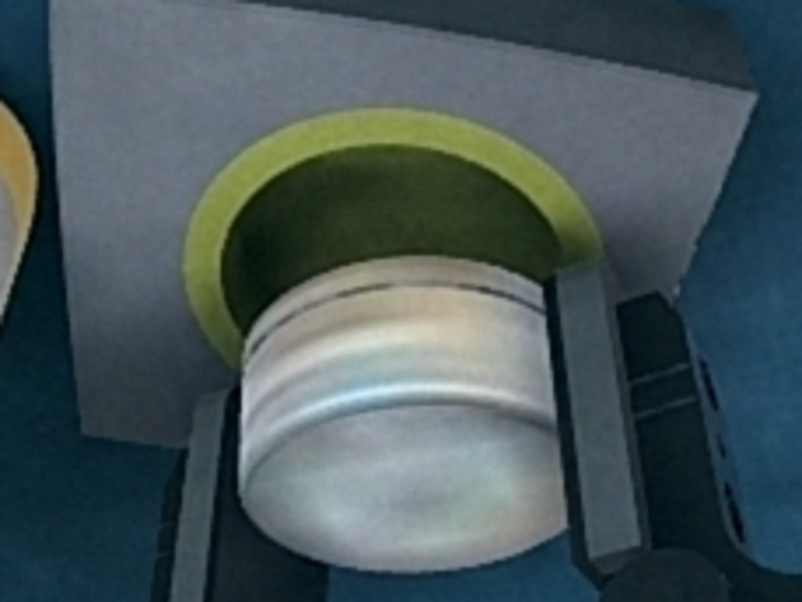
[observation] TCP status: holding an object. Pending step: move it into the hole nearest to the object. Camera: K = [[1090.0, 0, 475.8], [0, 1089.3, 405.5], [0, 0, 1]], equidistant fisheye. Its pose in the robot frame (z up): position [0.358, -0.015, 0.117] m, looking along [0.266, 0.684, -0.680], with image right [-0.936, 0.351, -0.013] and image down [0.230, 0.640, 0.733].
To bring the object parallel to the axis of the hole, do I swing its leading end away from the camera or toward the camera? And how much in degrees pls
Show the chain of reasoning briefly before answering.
If it were straight, the object would be seen about 45° from end-on
It's seen about 55° from end-on
Its rear end leans 55 - 45 = 10° away from the camera, so its leading end points toward the camera
Final answer: away, 10°
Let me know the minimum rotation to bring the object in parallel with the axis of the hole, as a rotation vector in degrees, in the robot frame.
[11, 1, 0]
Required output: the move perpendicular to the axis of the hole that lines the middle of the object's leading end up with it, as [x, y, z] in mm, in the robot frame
[-0.6, -8.2, 0.0]
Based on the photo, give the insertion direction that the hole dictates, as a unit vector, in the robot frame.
[0.00, 0.00, -1.00]
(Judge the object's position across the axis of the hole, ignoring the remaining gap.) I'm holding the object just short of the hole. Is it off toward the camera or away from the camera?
It's off away from the camera.
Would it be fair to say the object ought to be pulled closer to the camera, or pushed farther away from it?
pulled
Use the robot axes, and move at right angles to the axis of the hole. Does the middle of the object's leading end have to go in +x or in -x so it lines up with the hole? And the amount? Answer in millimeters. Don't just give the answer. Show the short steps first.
Move right ≈ -3.1 mm, along [-0.89, 0.45, 0.00]
Move away from the camera ≈ -7.6 mm, along [0.45, 0.89, 0.00]
x: -3.1 × -0.89 + -7.6 × 0.45 = -0.7 mm
Final answer: -x, 0.7 mm
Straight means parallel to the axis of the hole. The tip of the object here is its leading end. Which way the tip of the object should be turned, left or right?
It should be turned to the right.
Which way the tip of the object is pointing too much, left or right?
It points too much to the left.
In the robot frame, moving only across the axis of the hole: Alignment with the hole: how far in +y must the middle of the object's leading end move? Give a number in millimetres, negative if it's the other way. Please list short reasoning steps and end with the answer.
Move right ≈ -3.1 mm, along [-0.89, 0.45, 0.00]
Move away from the camera ≈ -7.6 mm, along [0.45, 0.89, 0.00]
y: -3.1 × 0.45 + -7.6 × 0.89 = -8.2 mm
Final answer: -8.2
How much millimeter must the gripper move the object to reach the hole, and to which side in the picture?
3.1 mm to the left
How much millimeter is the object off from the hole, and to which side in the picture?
3.1 mm to the right
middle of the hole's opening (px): (393, 290)
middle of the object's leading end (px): (413, 364)
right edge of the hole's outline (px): (567, 306)
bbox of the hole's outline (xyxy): [220, 145, 568, 409]
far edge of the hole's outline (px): (384, 408)
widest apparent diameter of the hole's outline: 349 px
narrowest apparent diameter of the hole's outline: 264 px
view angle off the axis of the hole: 41°
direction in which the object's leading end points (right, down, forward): [-0.07, -0.84, 0.53]
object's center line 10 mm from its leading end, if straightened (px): (408, 426)
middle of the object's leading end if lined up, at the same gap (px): (390, 316)
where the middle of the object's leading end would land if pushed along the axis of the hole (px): (415, 338)
